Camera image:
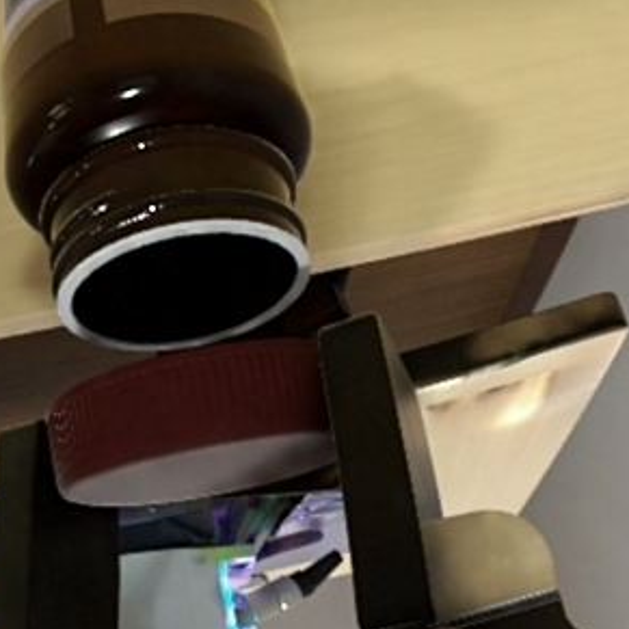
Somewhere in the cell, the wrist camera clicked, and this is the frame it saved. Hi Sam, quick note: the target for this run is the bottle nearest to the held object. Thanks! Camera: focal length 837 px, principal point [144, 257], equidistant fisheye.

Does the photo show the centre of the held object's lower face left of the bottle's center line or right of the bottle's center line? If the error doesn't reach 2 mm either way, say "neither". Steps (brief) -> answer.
Leading end at [201, 394], bottle at [186, 295]
Gap along the axis ≈ 13.7 mm
Pushed straight on, it lands at [184, 303]
Its miss has a component of 3.4 px left
Scale that way ≈ 7.27 px/mm
Offset = 3.4 / 7.27 = 0.5 mm
Answer: neither

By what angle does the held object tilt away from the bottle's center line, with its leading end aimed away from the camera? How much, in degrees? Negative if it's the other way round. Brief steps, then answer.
If it were straight, the held object would be seen about 70° from end-on
It's seen about 75° from end-on
Its tail end leans 75 - 70 = 5° away from the camera, so its leading end points toward the camera
Answer: -5

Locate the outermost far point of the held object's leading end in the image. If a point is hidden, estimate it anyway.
[207, 427]

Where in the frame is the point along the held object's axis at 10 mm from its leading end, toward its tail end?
[215, 468]

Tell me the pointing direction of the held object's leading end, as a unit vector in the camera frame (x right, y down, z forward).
[-0.16, -0.90, 0.42]

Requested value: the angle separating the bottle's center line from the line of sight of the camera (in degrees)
63 deg

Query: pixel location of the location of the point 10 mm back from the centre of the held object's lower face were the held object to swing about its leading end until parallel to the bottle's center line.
[214, 466]
